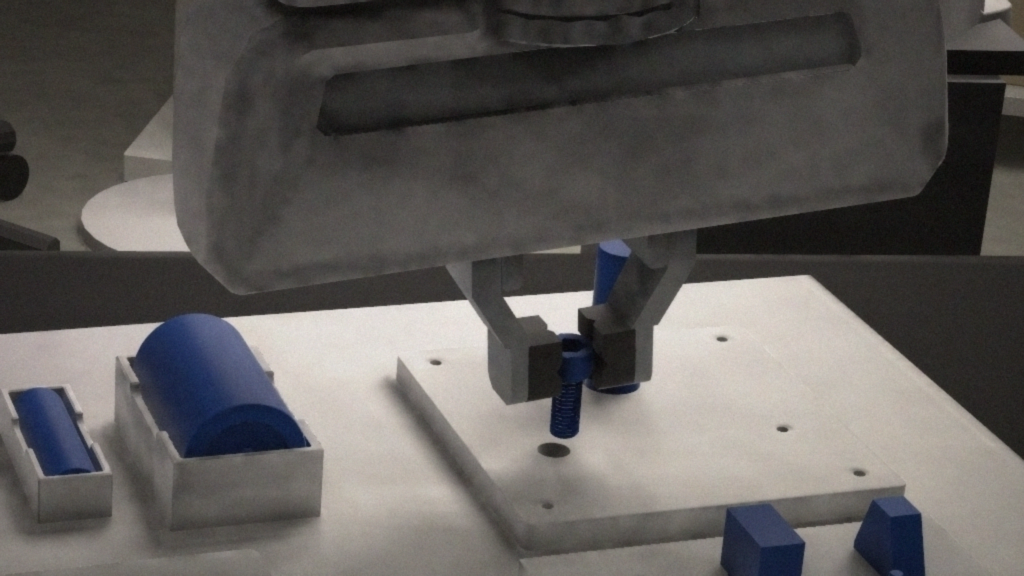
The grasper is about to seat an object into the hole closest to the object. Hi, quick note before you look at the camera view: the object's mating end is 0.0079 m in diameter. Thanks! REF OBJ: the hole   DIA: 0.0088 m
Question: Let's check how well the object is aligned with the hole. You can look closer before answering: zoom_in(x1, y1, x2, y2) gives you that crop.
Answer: zoom_in(490, 320, 660, 490)
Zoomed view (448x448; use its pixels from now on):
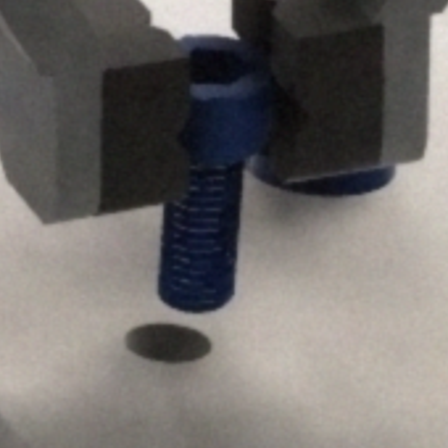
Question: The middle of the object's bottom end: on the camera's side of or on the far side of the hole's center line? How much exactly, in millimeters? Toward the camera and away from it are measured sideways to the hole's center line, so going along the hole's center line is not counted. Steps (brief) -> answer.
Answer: Leading end at (195, 293), hole at (167, 342)
Gap along the axis ≈ 4.6 mm
Pushed straight in, it lands at (191, 334)
Its miss has a component of 9.8 px away from the camera
Scale that way ≈ 4.28 px/mm
Offset = 9.8 / 4.28 = 2.3 mm
=> far side, 2.3 mm
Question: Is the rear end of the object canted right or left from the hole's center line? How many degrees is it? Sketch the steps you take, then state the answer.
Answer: Leading end at (195, 293)
20 mm back along its center line: (207, 131)
If it were straight, that would be at (211, 115)
The difference has a component of 2.3 px left
At about 9.94 px/mm, that's 2.3 / 9.94 = 0.2 mm
Its rear end leans asin(0.2 / 20) = 1° that way, so its leading end points right
=> left, 1 deg
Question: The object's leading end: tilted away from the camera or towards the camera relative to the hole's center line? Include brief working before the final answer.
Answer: Leading end at (195, 293)
20 mm back along its center line: (207, 131)
If it were straight, that would be at (211, 115)
The difference has a component of 14.0 px towards the camera
At about 4.06 px/mm, that's 14.0 / 4.06 = 3.4 mm
Its rear end leans asin(3.4 / 20) = 10° that way, so its leading end points away from the camera
=> away
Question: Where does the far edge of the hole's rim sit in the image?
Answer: (169, 323)
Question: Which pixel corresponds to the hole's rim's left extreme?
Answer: (124, 338)
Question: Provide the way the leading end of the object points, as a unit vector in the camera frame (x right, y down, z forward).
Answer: [-0.05, 0.84, 0.54]
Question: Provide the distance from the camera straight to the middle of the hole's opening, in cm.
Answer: 72.4 cm
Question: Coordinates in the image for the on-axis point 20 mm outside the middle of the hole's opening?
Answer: (183, 164)
